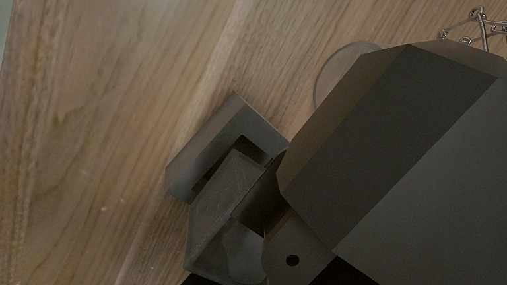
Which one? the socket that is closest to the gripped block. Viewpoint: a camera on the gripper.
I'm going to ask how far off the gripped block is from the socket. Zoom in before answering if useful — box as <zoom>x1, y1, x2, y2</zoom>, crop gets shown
<zoom>110, 65, 330, 285</zoom>
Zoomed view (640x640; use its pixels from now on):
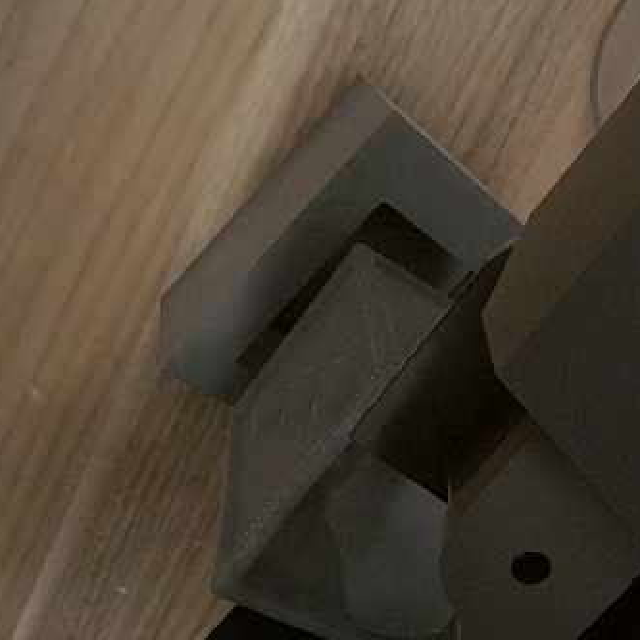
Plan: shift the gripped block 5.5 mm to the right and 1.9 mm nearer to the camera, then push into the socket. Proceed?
Not yet. Swing the gripped block's tail end 5 deg to the right and 8 deg further from the camera, pivoting on its leading end. Roll it 6 deg clockwise, as seen from its tail end. Then make that move, and push it straight in.
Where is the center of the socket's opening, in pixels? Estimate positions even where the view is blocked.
(386, 334)
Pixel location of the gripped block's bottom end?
(382, 379)
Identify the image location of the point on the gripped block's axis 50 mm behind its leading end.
(418, 526)
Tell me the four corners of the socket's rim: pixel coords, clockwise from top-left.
(382, 199), (522, 310), (388, 446), (233, 362)
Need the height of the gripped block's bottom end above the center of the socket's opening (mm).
13.4 mm
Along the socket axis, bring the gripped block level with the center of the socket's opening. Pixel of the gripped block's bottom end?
(369, 348)
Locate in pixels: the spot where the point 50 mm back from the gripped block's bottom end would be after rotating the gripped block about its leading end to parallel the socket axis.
(451, 540)
